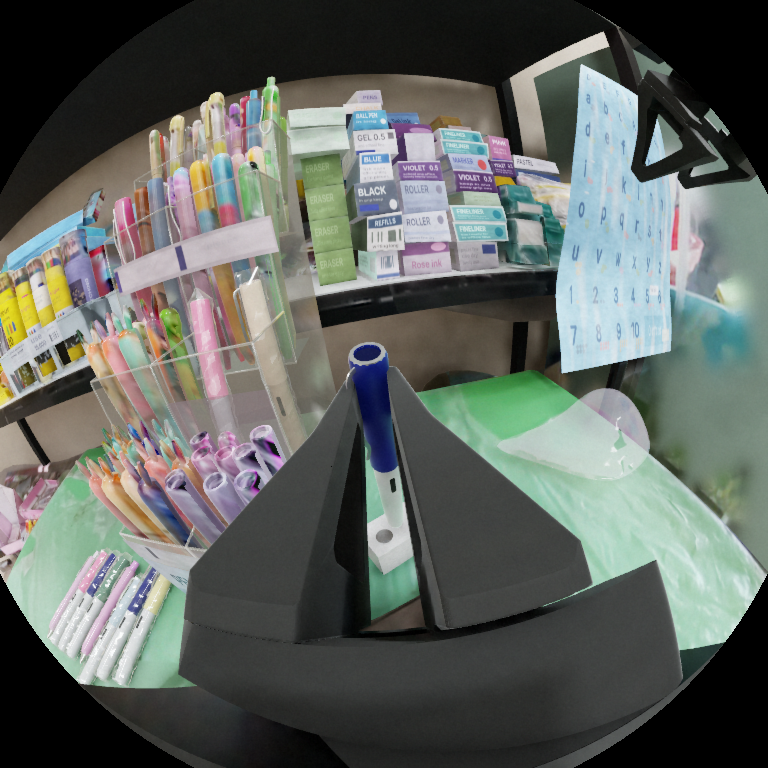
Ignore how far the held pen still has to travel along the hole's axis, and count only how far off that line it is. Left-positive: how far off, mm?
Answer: -9.5 mm
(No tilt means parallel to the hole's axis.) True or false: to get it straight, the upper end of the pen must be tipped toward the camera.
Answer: False
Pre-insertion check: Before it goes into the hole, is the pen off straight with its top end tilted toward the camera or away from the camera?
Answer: Its top end is tilted 13.6° toward the camera.
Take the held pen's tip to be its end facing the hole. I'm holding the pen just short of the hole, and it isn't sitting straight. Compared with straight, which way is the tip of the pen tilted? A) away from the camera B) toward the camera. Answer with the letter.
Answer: A
